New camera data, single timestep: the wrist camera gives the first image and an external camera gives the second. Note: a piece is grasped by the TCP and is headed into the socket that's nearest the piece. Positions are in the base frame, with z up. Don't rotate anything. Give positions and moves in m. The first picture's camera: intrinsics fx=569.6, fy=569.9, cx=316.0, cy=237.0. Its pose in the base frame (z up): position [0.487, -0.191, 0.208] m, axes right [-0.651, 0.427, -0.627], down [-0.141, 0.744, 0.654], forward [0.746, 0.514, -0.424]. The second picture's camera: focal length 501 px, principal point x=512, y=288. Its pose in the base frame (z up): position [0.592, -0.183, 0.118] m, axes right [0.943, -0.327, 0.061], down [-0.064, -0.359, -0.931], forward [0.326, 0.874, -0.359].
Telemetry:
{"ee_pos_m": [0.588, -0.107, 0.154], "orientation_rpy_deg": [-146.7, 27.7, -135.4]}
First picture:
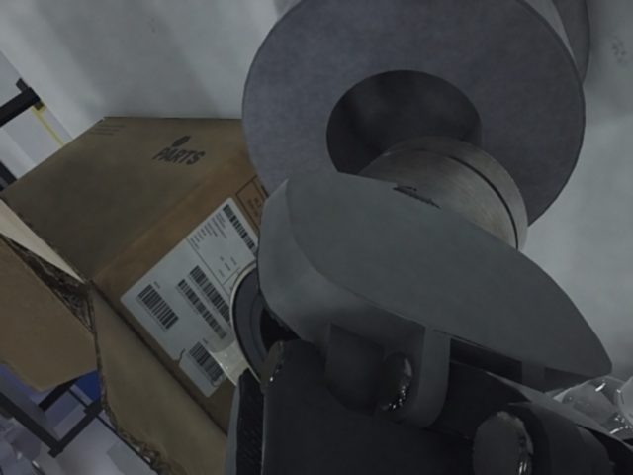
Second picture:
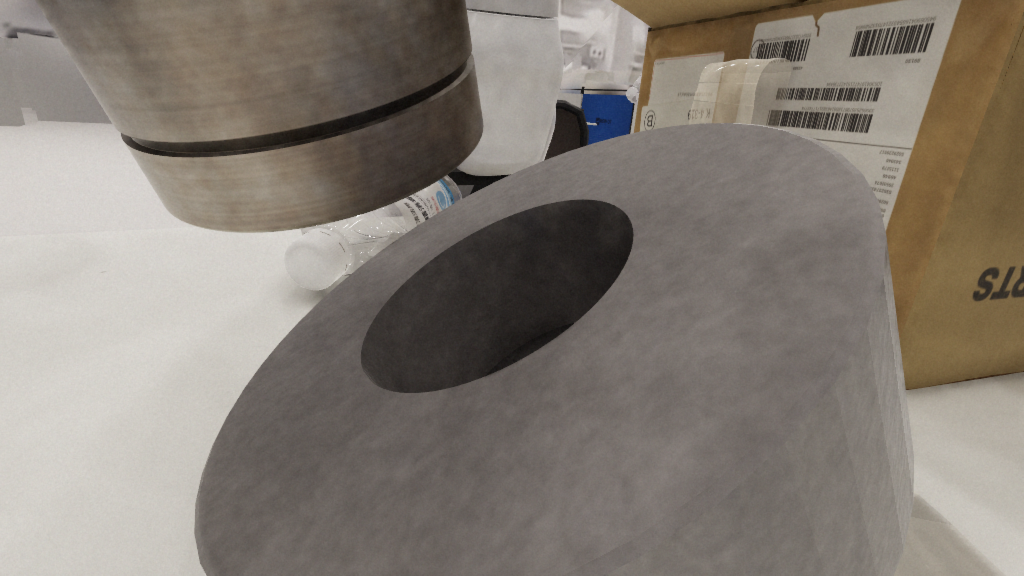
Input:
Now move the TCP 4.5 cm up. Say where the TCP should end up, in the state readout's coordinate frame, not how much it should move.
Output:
[0.588, -0.107, 0.199]
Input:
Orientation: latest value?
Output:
[-146.7, 27.7, -135.4]
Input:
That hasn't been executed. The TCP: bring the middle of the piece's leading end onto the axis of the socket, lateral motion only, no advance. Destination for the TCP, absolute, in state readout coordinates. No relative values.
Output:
[0.597, -0.117, 0.160]
